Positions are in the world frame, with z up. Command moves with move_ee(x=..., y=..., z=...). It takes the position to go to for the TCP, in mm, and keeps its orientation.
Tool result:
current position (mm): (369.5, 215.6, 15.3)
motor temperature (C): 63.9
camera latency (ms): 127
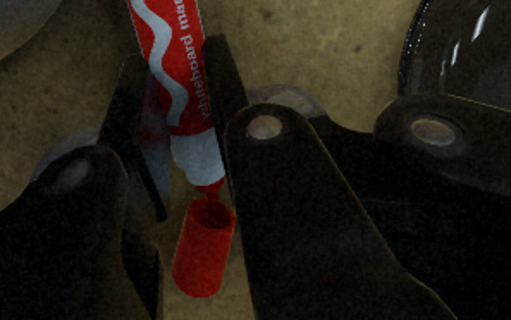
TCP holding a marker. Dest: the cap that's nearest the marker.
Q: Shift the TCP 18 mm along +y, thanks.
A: move_ee(x=369.5, y=233.6, z=15.3)
